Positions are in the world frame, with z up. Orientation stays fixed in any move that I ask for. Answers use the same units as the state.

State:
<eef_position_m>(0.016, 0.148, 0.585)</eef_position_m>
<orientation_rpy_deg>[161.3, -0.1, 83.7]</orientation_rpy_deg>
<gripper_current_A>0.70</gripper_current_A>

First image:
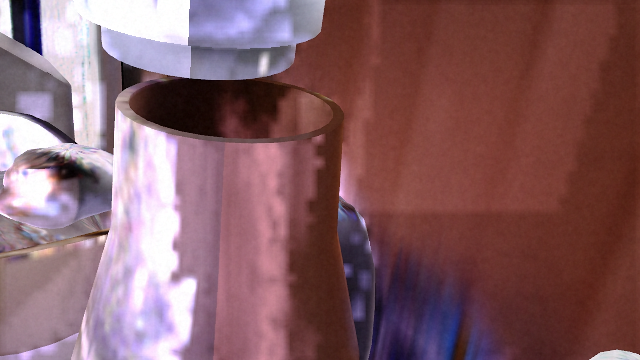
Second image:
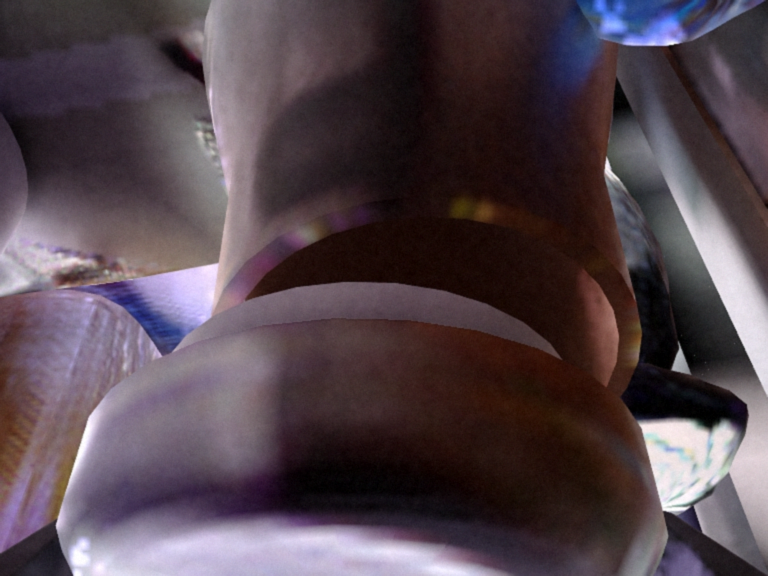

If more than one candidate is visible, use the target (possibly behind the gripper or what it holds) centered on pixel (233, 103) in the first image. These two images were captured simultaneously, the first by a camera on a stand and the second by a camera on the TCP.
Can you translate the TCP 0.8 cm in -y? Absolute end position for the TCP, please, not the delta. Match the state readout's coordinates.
(0.016, 0.140, 0.585)

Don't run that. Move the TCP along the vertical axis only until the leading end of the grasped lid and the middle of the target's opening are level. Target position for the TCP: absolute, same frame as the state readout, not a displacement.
(0.016, 0.148, 0.567)
